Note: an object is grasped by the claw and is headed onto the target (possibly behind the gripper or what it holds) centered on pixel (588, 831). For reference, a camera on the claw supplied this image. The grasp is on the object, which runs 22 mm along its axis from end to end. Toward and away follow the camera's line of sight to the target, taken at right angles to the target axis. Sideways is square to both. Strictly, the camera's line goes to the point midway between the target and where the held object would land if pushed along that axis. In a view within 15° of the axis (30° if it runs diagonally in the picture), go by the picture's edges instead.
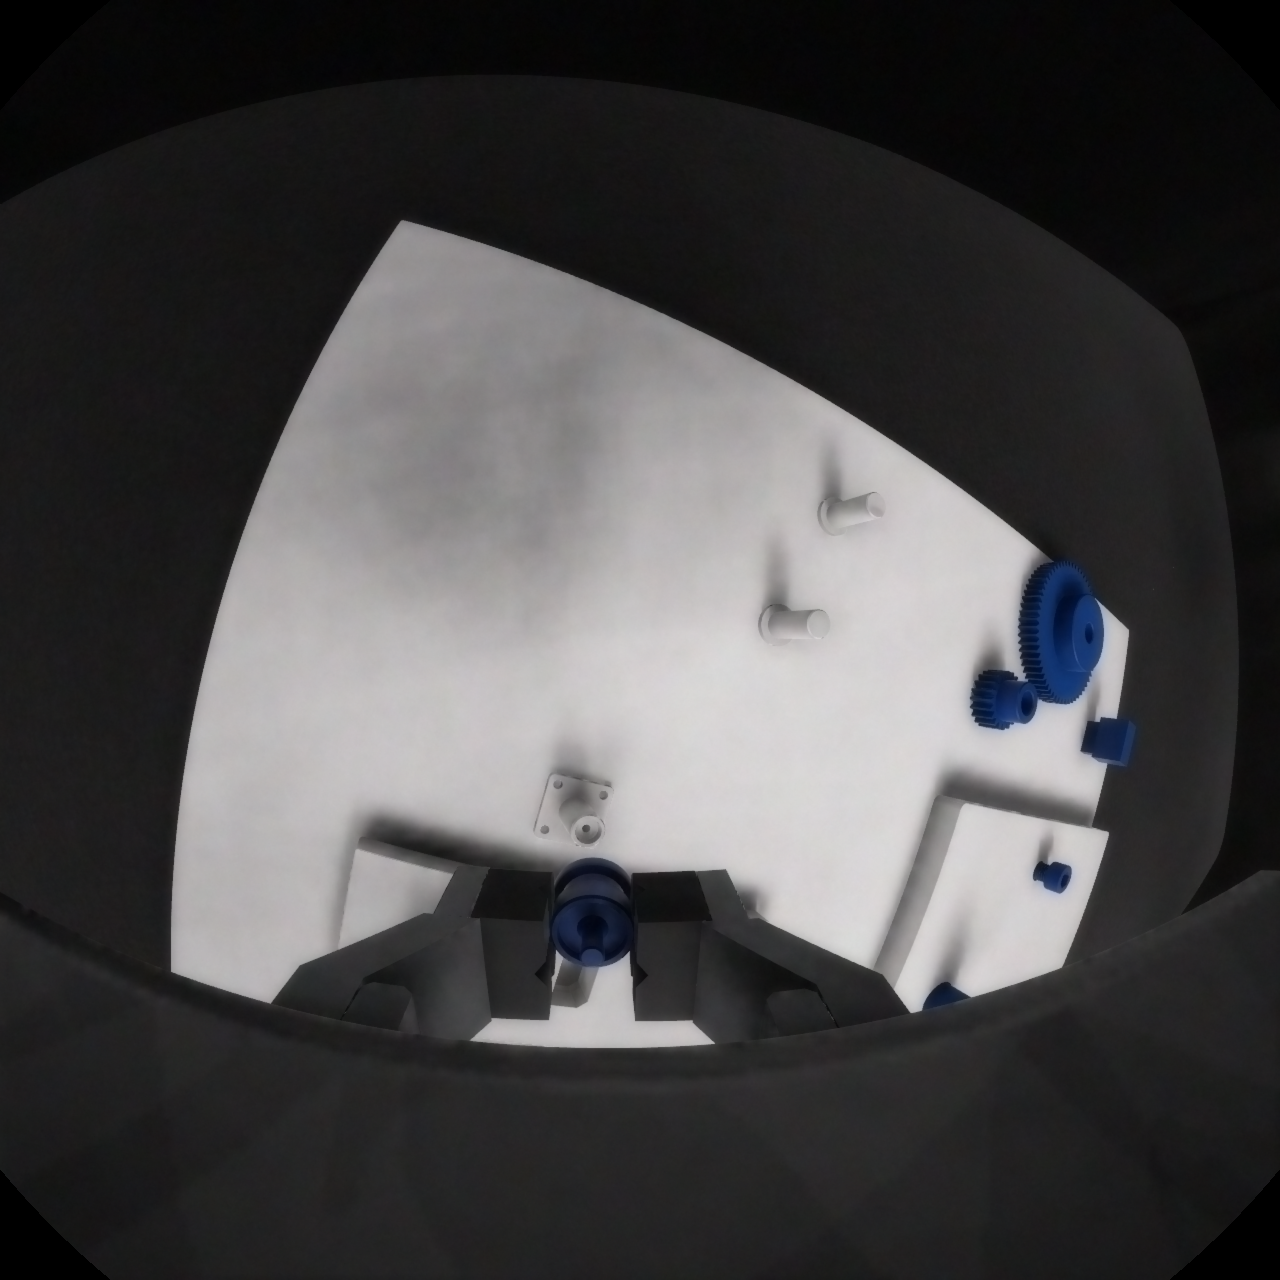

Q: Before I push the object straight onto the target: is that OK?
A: No. Swing the object's rear end 12 degrees to the right and 9 degrees away from the viewer, pivoting on its leading end. Move the object 6.1 mm to the right and 3.8 mm away from the viewer. Then slide it straight on.

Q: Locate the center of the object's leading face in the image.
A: [593, 893]

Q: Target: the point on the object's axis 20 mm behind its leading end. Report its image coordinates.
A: [592, 949]

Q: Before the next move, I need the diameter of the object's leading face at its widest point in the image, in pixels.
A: 81 px

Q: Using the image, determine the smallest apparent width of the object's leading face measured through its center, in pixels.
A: 71 px

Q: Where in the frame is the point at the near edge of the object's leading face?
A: [572, 861]

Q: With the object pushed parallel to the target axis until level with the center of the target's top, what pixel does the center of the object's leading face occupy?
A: [557, 832]

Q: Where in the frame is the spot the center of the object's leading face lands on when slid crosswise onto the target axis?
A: [633, 889]

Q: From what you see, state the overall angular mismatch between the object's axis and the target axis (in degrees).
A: 15 degrees
